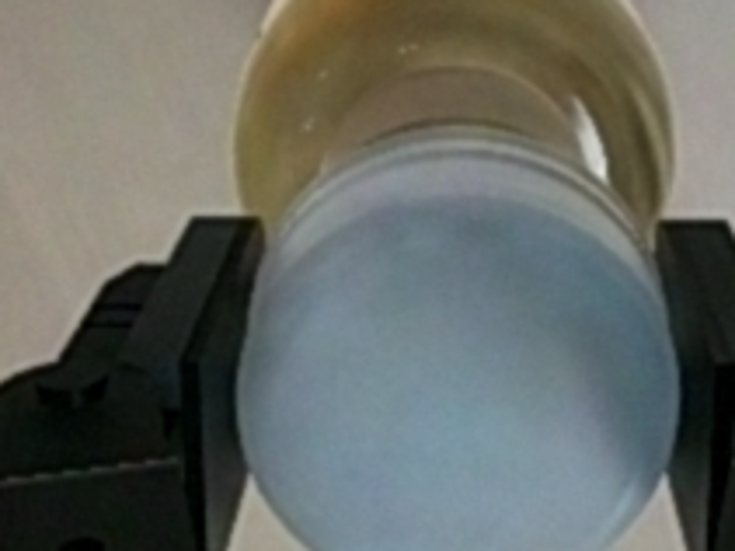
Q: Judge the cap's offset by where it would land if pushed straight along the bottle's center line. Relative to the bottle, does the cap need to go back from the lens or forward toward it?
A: Back from the lens, 2.3 mm.
